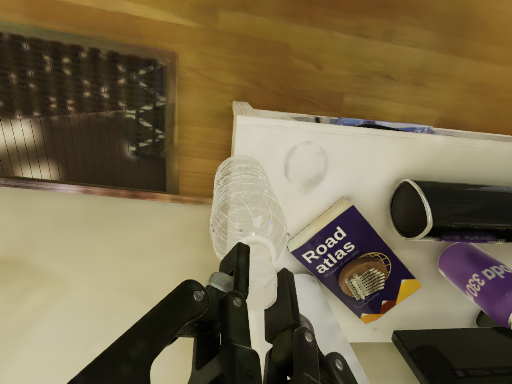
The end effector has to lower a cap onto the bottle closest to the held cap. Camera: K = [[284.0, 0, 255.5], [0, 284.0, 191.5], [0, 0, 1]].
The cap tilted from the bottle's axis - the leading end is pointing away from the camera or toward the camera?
toward
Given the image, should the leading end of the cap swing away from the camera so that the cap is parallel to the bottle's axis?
yes
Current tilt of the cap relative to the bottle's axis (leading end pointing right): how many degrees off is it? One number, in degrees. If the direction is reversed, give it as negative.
10
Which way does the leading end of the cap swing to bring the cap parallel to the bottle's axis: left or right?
left
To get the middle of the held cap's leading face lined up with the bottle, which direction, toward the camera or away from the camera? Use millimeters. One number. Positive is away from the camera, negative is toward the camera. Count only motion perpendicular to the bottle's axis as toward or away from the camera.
5.6
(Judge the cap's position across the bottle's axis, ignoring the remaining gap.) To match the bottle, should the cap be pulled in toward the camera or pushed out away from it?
Pushed out
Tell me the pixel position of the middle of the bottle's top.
(254, 267)
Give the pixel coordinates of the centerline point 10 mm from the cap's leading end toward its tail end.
(251, 291)
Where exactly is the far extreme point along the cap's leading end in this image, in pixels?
(255, 292)
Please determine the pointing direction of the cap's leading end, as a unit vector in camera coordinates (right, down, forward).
[0.06, -0.54, 0.84]
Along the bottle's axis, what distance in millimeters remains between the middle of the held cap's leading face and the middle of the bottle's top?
16.0 mm
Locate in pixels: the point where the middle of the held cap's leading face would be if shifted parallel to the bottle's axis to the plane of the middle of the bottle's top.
(250, 261)
